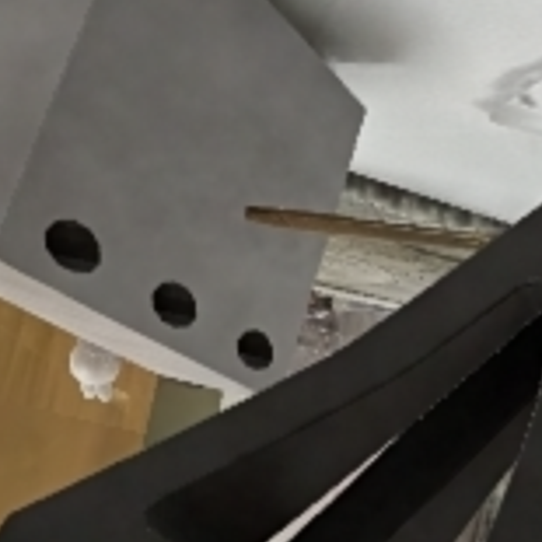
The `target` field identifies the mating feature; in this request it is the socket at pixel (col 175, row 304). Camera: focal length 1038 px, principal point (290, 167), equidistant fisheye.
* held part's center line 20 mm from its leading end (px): (344, 226)
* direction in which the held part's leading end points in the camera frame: [-0.70, -0.05, 0.71]
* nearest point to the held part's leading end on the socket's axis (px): (257, 320)
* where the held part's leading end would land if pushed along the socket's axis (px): (165, 204)
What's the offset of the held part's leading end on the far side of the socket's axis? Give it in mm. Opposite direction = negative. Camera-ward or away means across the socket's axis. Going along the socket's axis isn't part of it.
-6.8
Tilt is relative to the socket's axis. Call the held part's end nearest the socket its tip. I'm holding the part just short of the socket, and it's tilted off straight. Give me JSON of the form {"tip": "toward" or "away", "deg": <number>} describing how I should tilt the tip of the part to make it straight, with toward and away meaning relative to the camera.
{"tip": "toward", "deg": 12}
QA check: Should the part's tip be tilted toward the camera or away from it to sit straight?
The tip should be tilted 12° toward the camera.
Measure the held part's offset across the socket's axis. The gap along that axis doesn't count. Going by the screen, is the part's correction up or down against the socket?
The correction is down on the screen.
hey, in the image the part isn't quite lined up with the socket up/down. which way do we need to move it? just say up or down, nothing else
down
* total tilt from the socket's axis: 12°
